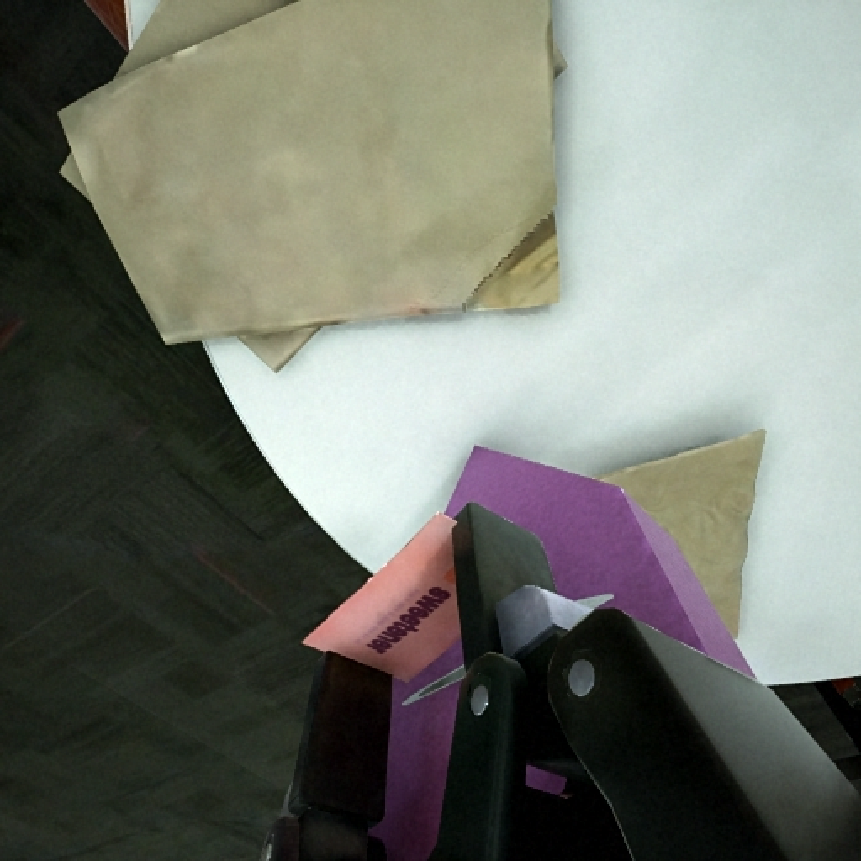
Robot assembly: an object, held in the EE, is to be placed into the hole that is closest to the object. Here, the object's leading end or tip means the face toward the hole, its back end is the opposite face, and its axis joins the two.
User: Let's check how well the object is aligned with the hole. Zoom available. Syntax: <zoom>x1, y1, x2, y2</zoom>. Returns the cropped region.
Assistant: <zoom>310, 360, 710, 760</zoom>
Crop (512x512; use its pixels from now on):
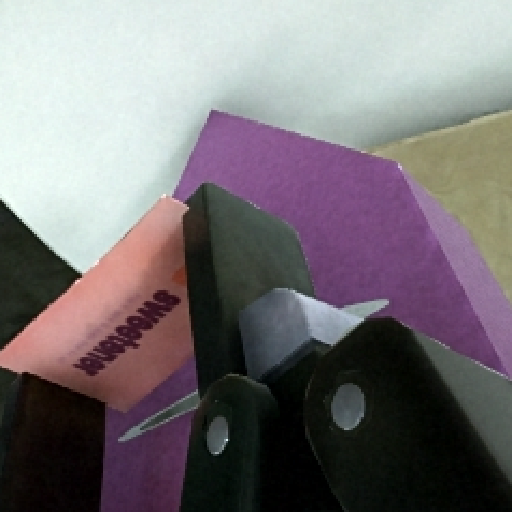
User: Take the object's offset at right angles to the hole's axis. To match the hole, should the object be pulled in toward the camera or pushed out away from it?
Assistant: Pushed out
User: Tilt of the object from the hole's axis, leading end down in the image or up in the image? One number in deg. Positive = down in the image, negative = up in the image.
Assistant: -9
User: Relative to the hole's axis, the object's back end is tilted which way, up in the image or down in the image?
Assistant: down
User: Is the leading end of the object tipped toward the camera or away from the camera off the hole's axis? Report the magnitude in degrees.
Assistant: 4 degrees toward
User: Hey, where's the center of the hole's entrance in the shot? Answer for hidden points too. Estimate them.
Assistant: (236, 378)
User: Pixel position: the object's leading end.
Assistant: (203, 348)
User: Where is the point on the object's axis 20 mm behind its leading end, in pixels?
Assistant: (124, 314)
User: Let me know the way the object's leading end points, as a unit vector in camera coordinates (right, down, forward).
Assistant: [0.82, 0.48, 0.31]
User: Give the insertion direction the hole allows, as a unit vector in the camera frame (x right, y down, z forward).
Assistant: [0.72, 0.61, 0.33]
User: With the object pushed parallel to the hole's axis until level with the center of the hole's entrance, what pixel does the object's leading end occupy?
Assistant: (251, 380)
